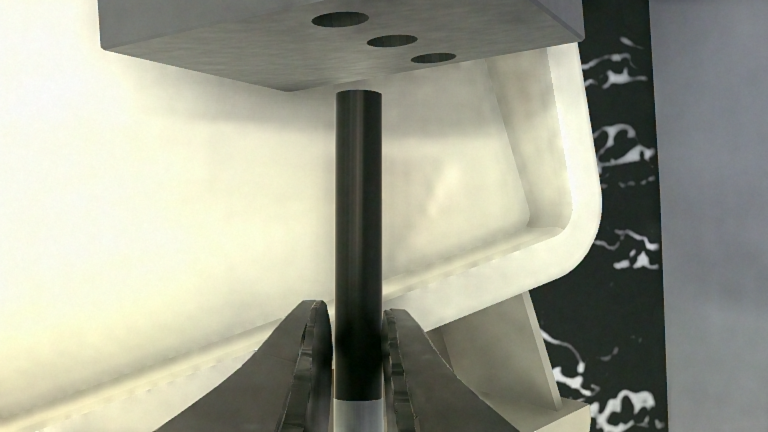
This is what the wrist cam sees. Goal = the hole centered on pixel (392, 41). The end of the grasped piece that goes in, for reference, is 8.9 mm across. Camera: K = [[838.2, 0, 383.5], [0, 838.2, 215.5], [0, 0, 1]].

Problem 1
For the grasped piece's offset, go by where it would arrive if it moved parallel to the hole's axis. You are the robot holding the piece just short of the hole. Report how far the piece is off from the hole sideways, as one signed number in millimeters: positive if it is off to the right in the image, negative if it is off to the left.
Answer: -7 mm
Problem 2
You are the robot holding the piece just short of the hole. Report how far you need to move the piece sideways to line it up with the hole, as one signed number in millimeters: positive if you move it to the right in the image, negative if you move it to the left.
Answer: +7 mm
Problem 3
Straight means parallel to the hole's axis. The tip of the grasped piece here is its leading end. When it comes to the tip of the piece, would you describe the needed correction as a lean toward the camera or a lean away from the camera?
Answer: Toward
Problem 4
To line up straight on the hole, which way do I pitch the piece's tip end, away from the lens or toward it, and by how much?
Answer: Toward the lens, 2°
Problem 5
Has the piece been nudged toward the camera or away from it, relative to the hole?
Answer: Away from it
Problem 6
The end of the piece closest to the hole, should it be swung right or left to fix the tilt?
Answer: It should be swung left.
